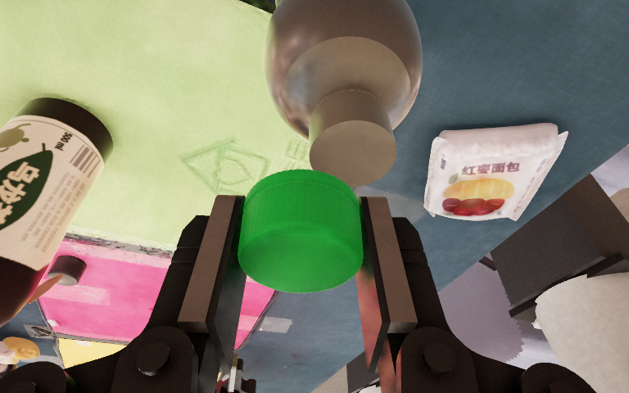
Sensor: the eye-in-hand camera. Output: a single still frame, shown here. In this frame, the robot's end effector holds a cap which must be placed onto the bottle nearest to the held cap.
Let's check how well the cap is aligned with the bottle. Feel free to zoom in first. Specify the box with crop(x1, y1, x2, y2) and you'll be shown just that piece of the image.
crop(110, 10, 440, 340)
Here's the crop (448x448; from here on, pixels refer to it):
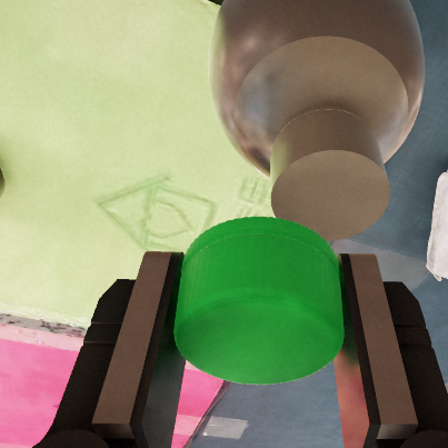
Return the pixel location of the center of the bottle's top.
(329, 199)
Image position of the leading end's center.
(261, 270)
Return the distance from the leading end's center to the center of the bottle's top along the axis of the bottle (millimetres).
16.9
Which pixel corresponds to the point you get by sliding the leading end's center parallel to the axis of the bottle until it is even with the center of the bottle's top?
(262, 212)
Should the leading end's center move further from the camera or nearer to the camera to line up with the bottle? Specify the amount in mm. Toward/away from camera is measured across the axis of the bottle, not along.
2.8 mm nearer
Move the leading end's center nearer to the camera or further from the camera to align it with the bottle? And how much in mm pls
2.8 mm nearer
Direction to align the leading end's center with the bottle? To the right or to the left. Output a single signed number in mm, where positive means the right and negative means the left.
+14.9
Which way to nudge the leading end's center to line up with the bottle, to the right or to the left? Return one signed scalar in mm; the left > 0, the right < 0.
-14.9
